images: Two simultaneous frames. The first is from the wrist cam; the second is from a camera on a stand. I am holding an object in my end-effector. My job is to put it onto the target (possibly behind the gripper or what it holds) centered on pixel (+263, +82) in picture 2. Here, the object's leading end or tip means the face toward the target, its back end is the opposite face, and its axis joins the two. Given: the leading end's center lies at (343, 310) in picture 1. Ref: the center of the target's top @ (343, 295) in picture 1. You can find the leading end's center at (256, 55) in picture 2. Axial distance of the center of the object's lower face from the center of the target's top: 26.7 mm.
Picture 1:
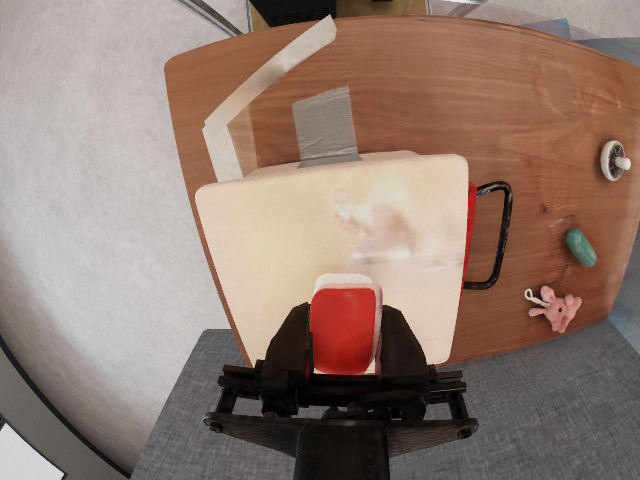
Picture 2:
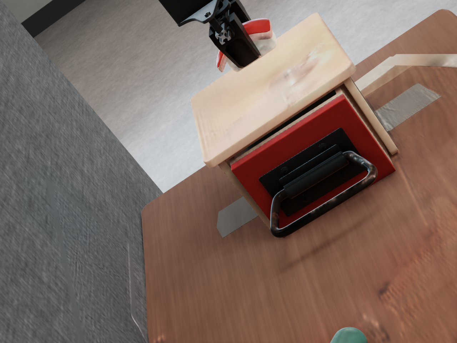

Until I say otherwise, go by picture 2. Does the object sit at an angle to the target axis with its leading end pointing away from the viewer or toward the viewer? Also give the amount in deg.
2° toward
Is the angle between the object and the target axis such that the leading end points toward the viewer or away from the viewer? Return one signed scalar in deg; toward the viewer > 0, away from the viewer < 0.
2
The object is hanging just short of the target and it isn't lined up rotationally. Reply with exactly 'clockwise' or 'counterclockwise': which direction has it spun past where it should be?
clockwise
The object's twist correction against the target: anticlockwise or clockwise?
The twist correction is anticlockwise.
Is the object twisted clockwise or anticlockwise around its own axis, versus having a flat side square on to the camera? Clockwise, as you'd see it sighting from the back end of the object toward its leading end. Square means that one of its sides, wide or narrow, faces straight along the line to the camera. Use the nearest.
clockwise
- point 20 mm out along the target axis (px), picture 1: (343, 316)
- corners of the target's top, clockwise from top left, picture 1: (191, 189), (469, 155), (448, 362), (257, 378)
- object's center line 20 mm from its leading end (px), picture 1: (342, 337)
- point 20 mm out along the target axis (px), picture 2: (252, 66)
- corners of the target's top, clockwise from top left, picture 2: (188, 98), (316, 10), (353, 63), (203, 164)
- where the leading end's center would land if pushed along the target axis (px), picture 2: (271, 77)
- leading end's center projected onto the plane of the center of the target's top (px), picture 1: (342, 282)
